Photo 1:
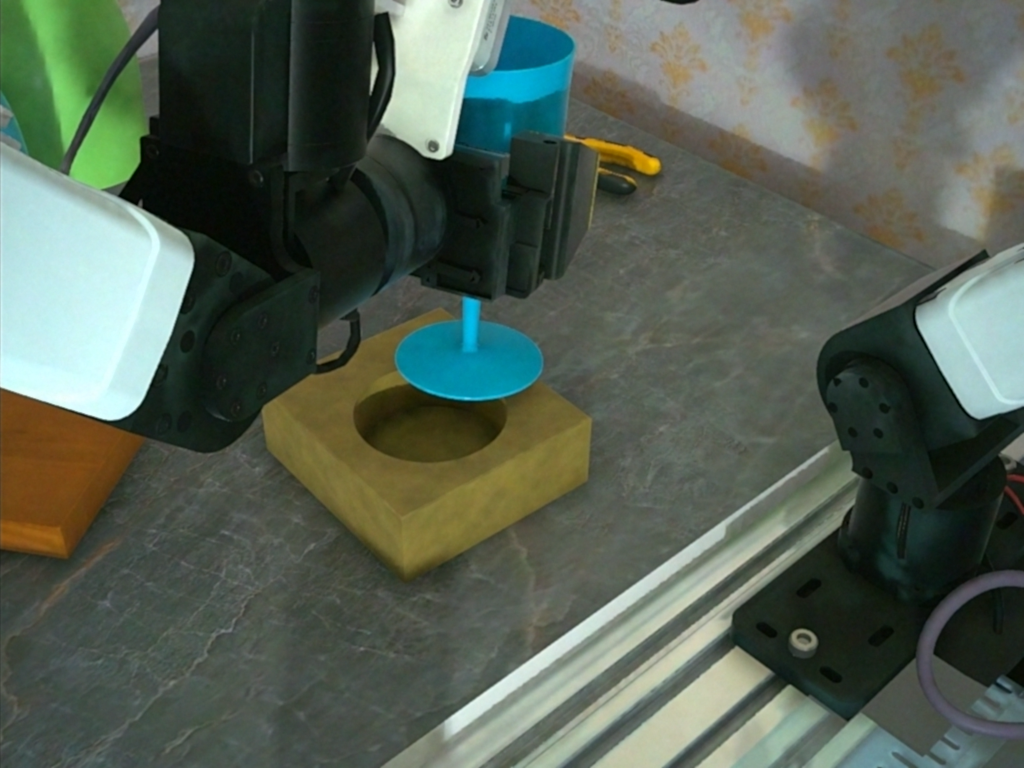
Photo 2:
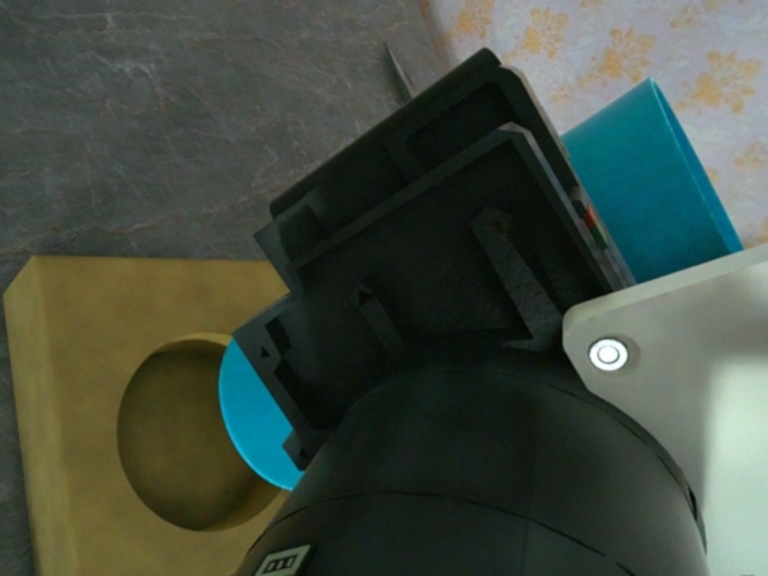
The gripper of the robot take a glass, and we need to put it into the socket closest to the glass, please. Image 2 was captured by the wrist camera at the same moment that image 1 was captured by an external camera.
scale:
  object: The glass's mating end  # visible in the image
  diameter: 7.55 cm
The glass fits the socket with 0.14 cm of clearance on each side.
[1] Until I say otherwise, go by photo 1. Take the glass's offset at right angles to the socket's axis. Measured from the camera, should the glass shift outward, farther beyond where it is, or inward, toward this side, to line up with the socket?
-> Inward
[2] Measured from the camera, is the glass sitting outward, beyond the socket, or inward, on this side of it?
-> Outward
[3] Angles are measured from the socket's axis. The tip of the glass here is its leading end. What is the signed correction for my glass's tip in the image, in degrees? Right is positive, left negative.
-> 2.7°
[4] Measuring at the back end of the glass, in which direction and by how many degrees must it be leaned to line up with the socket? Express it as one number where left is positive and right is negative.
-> +2.7°
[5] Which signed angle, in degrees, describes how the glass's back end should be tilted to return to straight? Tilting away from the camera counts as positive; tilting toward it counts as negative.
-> -4.7°
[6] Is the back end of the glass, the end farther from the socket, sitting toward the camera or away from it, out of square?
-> Away from it
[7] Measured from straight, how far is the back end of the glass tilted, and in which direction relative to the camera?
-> 4.7°, away from the camera
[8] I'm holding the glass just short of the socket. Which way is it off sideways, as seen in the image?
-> Right.
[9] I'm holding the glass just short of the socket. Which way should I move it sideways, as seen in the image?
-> Left.
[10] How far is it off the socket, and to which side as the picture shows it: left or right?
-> 20.2 mm to the right
